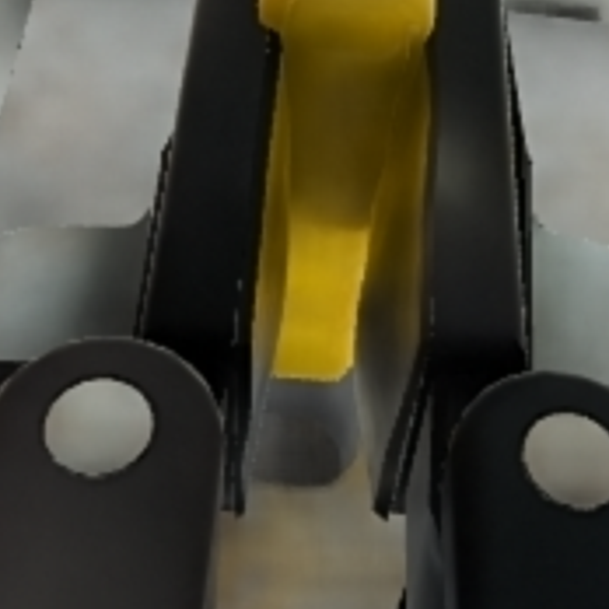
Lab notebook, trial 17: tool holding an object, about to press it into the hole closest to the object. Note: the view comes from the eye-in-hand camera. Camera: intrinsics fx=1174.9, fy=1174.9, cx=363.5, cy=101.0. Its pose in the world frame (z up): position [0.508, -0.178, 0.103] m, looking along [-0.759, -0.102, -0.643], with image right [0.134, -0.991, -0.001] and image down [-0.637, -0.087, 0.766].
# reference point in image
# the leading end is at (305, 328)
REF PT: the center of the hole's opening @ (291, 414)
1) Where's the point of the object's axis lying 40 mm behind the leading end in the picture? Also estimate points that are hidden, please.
(339, 79)
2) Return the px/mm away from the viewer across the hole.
8.8
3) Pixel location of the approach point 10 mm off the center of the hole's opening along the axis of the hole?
(300, 371)
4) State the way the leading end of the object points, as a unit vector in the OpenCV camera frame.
[-0.11, 0.64, 0.76]
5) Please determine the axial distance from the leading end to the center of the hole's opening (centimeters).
0.86 cm
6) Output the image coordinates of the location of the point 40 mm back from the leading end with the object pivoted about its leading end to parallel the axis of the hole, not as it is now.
(354, 79)
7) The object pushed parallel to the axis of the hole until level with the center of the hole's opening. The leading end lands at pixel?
(297, 367)
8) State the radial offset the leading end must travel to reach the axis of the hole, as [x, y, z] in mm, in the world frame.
[0.0, 0.5, 5.6]
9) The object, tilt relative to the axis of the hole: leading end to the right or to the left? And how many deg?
Right, 2°
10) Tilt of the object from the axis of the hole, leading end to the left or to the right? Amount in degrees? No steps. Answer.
Right, 2°
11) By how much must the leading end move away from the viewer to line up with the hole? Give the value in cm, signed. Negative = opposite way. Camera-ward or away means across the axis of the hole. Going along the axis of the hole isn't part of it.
-0.56
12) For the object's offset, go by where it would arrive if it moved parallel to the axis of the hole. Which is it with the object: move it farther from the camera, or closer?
Move it closer to the camera, 5.6 mm.
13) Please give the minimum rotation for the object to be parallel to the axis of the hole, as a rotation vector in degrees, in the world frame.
[0, 0, -2]
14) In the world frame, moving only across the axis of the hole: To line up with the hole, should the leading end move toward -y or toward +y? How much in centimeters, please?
+y, 0.05 cm
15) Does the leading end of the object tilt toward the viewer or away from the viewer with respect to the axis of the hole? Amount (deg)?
0°
